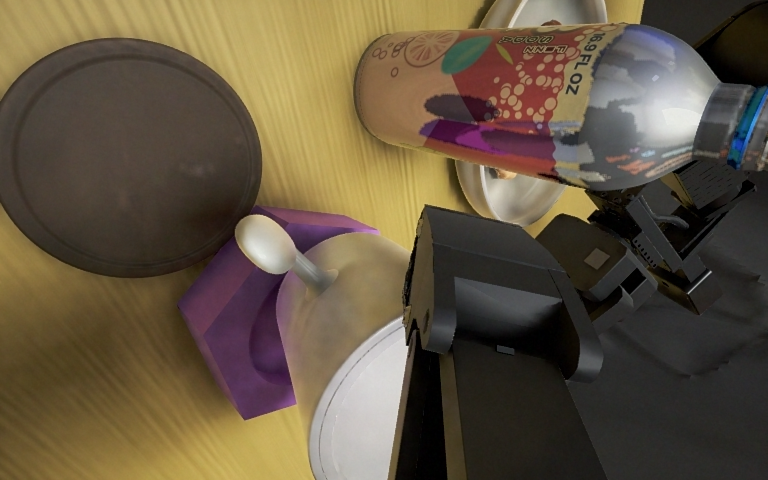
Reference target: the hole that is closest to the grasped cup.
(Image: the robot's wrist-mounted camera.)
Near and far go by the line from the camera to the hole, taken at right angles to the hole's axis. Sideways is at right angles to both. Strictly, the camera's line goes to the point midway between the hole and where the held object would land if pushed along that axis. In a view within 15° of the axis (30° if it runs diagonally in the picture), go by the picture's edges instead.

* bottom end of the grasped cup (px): [349, 298]
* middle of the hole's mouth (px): [316, 320]
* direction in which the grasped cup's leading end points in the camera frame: [-0.39, -0.32, 0.87]
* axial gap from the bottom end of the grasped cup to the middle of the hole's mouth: 15 mm
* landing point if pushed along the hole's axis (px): [332, 287]
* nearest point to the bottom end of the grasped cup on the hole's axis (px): [332, 332]
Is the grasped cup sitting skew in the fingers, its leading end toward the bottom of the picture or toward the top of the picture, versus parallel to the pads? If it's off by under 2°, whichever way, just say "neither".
neither
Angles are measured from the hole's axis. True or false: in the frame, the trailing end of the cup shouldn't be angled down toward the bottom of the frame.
True
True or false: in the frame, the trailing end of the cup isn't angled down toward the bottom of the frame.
False
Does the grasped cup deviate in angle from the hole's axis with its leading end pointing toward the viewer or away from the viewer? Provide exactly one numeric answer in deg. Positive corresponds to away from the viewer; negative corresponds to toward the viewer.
18
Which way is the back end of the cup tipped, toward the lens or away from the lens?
Toward the lens
